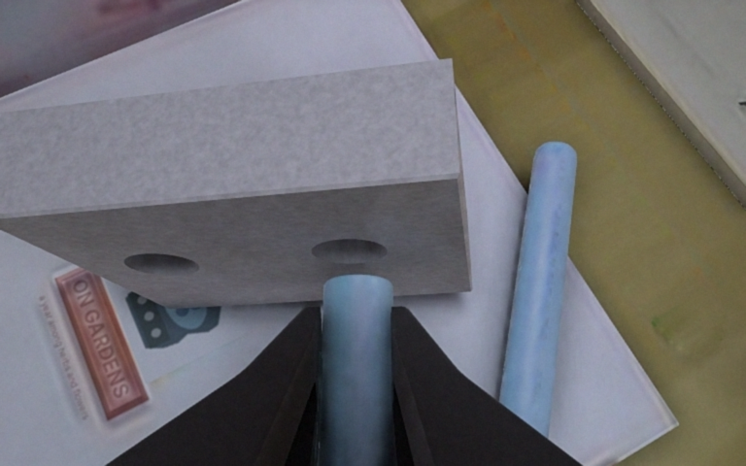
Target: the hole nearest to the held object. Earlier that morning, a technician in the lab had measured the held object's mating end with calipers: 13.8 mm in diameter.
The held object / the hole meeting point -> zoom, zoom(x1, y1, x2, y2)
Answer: zoom(220, 96, 590, 466)
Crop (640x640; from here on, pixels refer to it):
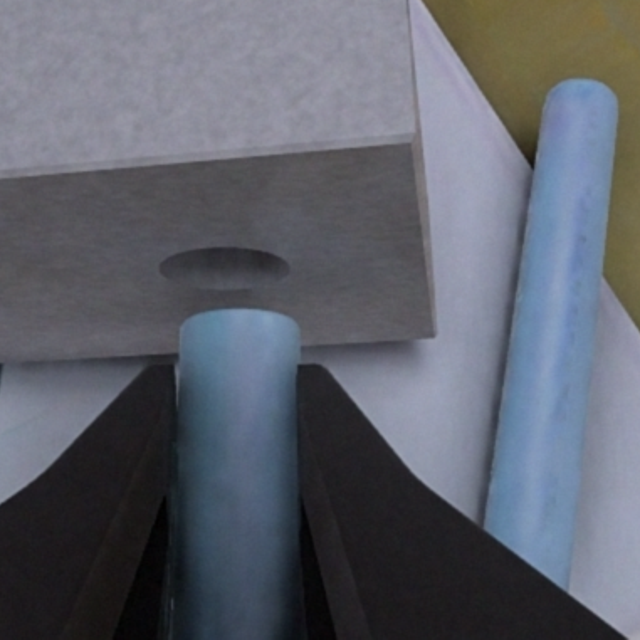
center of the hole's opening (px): (224, 269)
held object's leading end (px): (240, 325)
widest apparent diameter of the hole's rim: 131 px
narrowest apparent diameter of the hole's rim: 43 px
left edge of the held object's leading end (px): (180, 325)
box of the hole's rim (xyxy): [159, 247, 290, 289]
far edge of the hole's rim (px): (225, 289)
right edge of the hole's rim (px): (290, 269)
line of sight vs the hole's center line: 71°
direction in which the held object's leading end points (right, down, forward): [0.00, -0.93, 0.36]
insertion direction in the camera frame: [-0.01, -0.94, 0.35]
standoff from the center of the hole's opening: 5.3 mm
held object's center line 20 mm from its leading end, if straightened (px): (240, 503)
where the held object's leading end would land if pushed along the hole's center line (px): (240, 281)
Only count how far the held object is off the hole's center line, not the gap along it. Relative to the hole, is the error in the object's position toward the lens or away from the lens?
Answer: Away from the lens
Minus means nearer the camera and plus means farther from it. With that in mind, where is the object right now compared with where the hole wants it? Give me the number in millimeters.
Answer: +4.2 mm
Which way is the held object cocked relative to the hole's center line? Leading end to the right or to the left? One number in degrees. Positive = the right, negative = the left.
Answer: 1
